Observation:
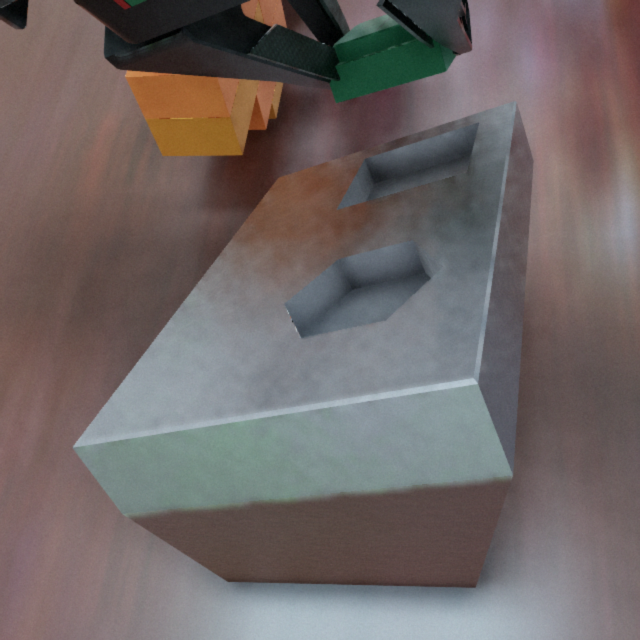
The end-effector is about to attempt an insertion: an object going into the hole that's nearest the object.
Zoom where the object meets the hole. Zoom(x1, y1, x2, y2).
zoom(250, 0, 590, 340)
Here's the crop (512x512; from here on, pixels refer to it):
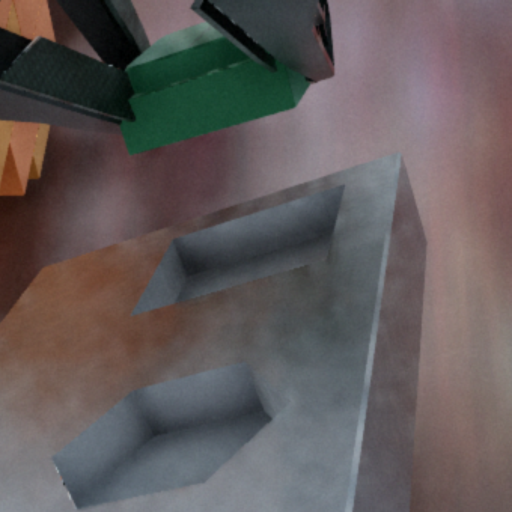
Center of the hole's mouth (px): [241, 248]
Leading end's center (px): [229, 107]
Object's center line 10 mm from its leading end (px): [213, 52]
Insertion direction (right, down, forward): [0.39, 0.81, 0.44]
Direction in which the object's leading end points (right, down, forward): [0.34, 0.82, 0.45]
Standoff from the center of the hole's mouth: 20.9 mm
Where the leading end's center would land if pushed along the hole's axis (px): [266, 210]
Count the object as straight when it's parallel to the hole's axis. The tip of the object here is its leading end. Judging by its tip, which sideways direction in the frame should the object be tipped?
Right
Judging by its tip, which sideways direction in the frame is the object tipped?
Left
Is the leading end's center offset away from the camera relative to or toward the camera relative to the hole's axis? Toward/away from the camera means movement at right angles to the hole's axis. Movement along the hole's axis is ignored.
Away
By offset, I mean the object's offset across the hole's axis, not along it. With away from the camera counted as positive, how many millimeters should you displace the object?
-15.8 mm
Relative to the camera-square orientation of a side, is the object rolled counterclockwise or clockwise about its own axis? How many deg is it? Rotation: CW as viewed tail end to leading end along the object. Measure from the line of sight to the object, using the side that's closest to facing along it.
Clockwise, 17 degrees
